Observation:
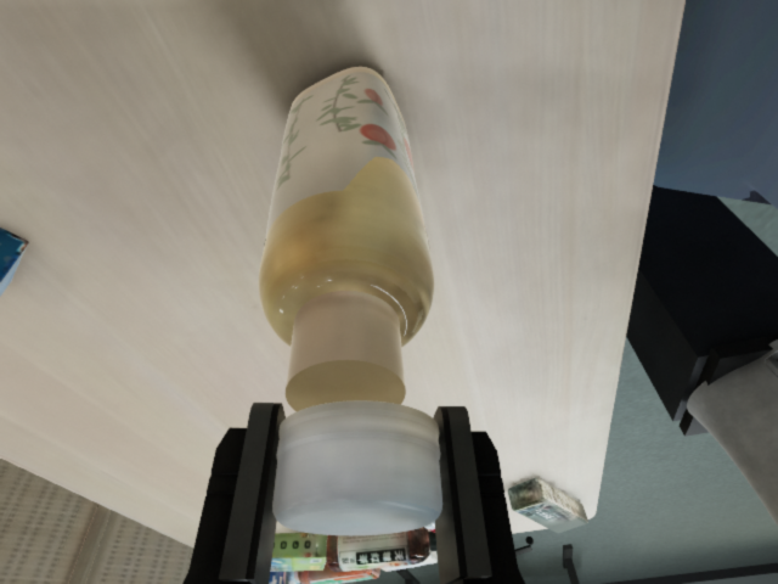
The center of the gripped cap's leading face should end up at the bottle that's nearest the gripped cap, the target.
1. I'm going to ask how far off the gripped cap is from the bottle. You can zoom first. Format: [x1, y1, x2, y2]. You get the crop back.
[210, 264, 530, 584]
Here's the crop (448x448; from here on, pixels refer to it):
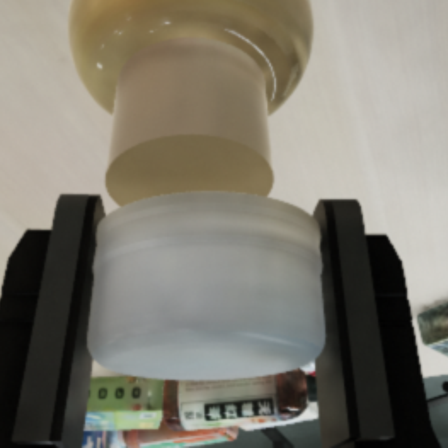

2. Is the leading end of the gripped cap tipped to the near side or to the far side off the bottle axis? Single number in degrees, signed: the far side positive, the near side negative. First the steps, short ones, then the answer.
If it were straight, the gripped cap would be seen about 63° from end-on
It's seen about 70° from end-on
Its tail end leans 70 - 63 = 7° to the far side, so its leading end points to the near side
So: -7

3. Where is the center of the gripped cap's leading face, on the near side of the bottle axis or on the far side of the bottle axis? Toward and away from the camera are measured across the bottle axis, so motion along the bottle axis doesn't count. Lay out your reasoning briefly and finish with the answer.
Leading end at x=209, y=235, bottle at x=190, y=184
Gap along the axis ≈ 15.3 mm
Pushed straight on, it lands at x=208, y=165
Its miss has a component of 18.6 px to the near side
Scale that way ≈ 2.67 px/mm
Offset = 18.6 / 2.67 = 7.0 mm
So: Near side

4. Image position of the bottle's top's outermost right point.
x=274, y=183

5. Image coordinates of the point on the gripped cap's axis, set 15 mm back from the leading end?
x=207, y=322

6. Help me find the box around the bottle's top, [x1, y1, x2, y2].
[104, 134, 274, 225]

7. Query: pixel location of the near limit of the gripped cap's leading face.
x=210, y=190

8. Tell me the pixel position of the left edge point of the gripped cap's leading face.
x=96, y=236

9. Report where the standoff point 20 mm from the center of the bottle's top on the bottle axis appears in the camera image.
x=188, y=277

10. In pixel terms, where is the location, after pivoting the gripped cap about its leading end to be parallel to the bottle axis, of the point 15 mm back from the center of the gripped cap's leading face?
x=209, y=318
